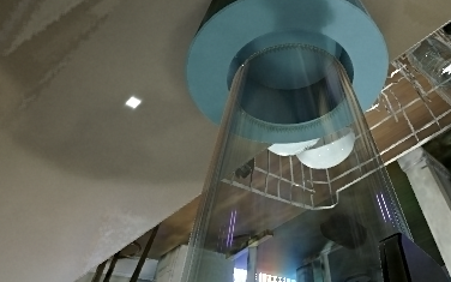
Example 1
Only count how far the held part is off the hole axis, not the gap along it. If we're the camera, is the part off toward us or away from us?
away from us
